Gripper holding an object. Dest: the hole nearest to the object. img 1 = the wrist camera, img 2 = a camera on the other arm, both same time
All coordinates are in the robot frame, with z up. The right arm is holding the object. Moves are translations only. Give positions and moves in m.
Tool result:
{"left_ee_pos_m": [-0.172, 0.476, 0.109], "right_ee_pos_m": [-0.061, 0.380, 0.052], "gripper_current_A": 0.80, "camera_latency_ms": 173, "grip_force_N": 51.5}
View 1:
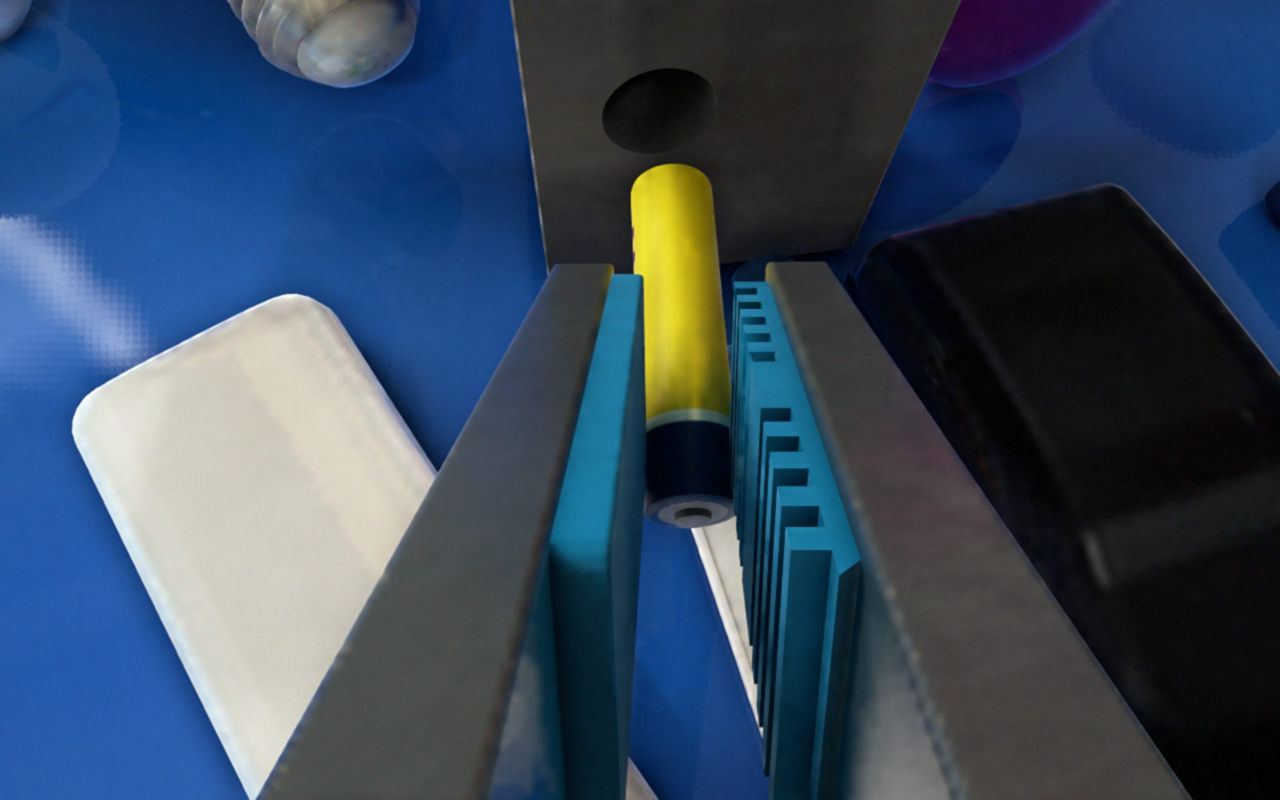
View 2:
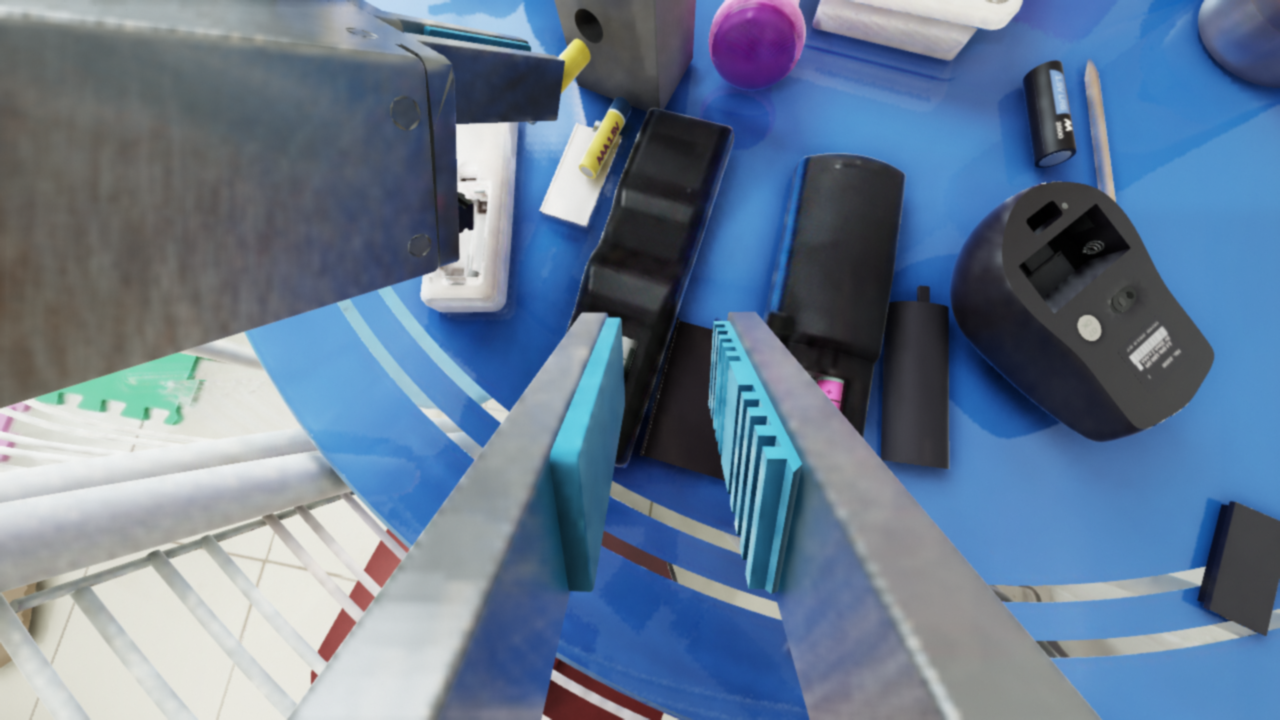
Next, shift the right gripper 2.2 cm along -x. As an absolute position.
[-0.083, 0.380, 0.052]
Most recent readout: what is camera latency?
173 ms
